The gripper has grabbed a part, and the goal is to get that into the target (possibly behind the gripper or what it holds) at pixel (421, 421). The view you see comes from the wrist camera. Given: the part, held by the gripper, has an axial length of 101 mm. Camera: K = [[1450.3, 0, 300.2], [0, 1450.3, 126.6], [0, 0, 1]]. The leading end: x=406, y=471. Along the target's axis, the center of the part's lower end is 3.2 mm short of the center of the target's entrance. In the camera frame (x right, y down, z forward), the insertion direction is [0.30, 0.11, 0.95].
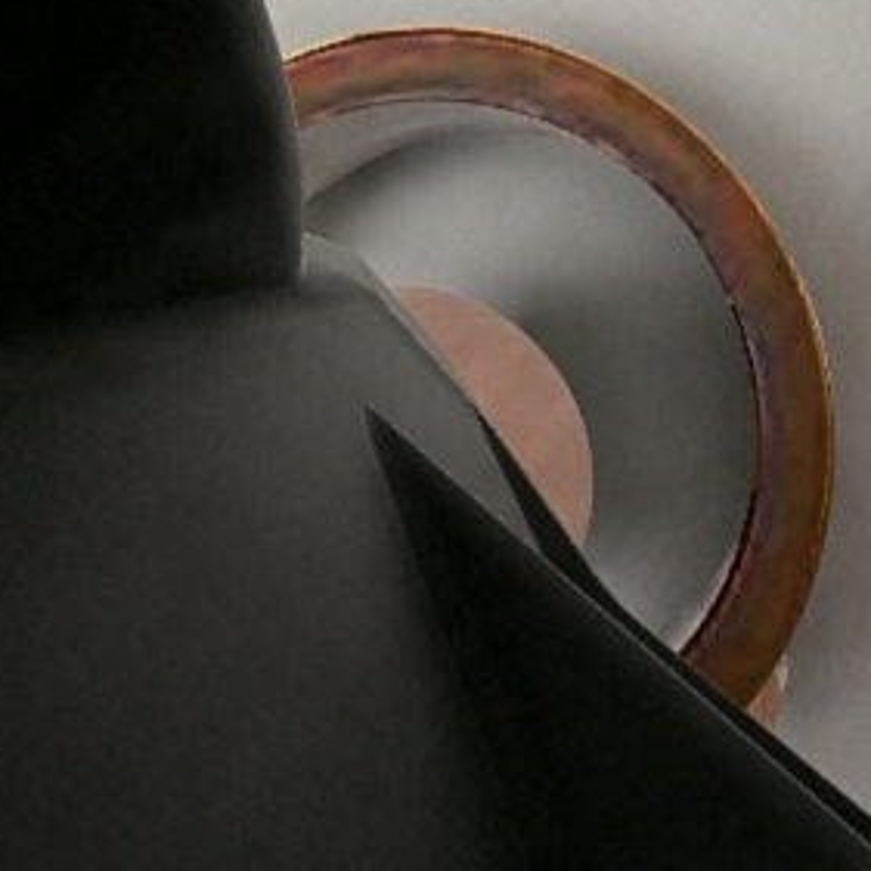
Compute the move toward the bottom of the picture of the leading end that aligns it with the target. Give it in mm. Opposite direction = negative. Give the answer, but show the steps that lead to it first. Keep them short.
Leading end at x=406, y=471, target at x=421, y=421
Gap along the axis ≈ 3.2 mm
Pushed straight in, it lands at x=412, y=468
Its miss has a component of 46.5 px toward the bottom of the picture
Scale that way ≈ 8.54 px/mm
Offset = 46.5 / 8.54 = 5.4 mm
So: -5.4
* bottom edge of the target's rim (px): x=425, y=762
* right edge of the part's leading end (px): x=593, y=478
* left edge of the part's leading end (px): x=233, y=465
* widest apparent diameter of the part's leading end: 379 px
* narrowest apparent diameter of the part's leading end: 354 px
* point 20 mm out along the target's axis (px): x=380, y=438
